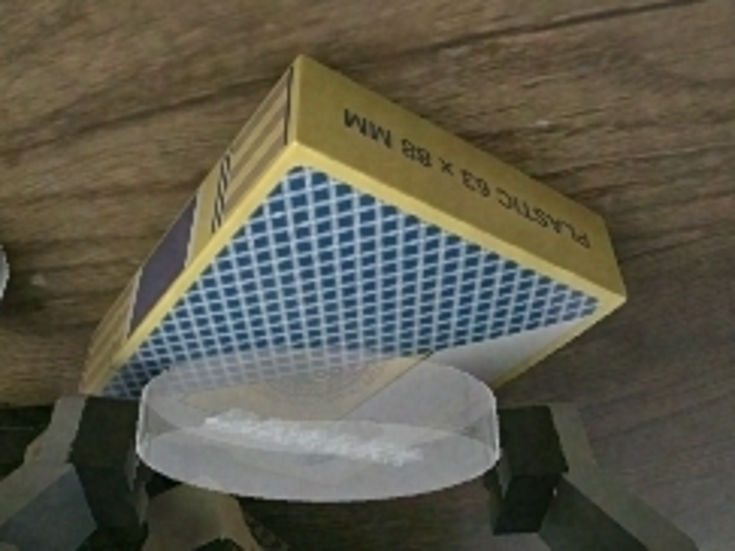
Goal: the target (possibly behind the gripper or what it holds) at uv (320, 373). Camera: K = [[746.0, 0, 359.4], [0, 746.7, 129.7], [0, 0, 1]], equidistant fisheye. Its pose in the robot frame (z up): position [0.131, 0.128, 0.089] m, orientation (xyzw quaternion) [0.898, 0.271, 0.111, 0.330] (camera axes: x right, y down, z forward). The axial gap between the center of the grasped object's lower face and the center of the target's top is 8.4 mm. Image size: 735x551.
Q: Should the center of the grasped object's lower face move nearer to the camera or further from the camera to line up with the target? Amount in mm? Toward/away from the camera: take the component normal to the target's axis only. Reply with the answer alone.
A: Further, 1 mm
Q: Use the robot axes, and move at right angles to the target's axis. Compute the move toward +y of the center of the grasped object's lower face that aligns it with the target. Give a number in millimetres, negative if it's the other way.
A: -1
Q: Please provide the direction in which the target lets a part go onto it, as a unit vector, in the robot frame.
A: [0.00, 0.00, -1.00]
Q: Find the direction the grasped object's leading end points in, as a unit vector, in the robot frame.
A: [-0.09, 0.15, -0.98]
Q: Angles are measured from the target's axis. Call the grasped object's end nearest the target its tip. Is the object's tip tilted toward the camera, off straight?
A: Yes.
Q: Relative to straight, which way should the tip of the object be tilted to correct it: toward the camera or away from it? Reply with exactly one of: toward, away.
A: away
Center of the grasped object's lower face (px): [318, 412]
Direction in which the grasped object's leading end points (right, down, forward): [-0.01, -0.78, 0.63]
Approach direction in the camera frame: [-0.02, -0.65, 0.76]
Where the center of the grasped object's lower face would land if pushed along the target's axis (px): [318, 371]
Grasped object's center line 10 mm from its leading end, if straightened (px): [317, 464]
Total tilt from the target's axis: 10°
